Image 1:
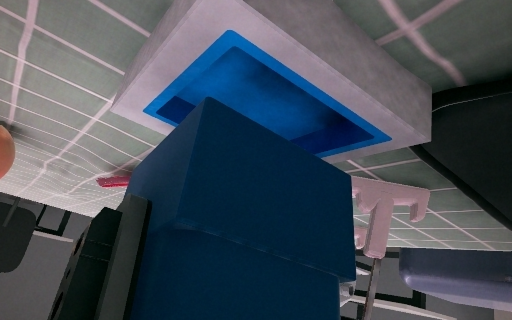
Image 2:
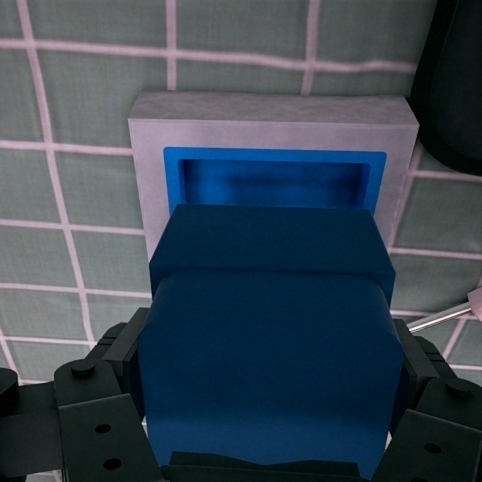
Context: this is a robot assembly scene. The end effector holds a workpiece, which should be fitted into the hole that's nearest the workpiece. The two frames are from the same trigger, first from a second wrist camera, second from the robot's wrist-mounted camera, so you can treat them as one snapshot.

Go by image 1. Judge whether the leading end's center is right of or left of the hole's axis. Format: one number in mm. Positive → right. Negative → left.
-3.8
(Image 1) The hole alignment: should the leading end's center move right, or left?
Right
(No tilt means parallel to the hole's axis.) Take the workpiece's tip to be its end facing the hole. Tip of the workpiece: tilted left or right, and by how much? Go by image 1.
Left by 4°
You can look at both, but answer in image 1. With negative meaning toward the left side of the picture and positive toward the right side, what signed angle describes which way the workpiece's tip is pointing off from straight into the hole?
-4°
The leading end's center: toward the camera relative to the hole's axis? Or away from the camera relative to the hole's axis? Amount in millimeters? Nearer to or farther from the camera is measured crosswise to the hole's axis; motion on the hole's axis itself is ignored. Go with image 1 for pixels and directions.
Away, 6.5 mm
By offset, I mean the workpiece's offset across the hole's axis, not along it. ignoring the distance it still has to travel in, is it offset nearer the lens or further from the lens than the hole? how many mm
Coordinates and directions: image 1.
further from the lens, 6.5 mm
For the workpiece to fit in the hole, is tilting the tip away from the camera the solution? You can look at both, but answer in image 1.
No
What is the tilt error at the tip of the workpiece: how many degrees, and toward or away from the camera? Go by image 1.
11° away from the camera
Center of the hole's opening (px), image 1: (257, 124)
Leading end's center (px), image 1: (236, 173)
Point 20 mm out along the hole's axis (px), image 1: (247, 170)
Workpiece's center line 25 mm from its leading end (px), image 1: (226, 233)
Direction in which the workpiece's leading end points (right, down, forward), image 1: [0.11, -0.84, 0.52]
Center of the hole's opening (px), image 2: (269, 236)
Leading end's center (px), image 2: (269, 288)
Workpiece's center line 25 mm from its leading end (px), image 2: (267, 333)
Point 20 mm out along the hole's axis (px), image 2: (270, 273)
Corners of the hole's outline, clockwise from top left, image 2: (177, 158), (371, 163), (344, 299), (188, 295)
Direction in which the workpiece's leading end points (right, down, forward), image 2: [0.07, -0.46, 0.88]
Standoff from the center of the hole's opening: 19.8 mm
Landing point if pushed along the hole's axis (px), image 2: (268, 252)
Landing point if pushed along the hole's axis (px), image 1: (246, 129)
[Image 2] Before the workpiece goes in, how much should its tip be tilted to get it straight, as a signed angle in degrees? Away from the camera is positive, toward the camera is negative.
-12°
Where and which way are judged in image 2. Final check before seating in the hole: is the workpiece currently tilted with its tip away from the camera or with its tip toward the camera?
It is tilted with its tip 12° away from the camera.
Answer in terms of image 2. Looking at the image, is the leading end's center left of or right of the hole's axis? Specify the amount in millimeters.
Left, 0.5 mm
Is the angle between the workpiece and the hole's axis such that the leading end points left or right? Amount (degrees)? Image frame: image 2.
Right, 1 degree
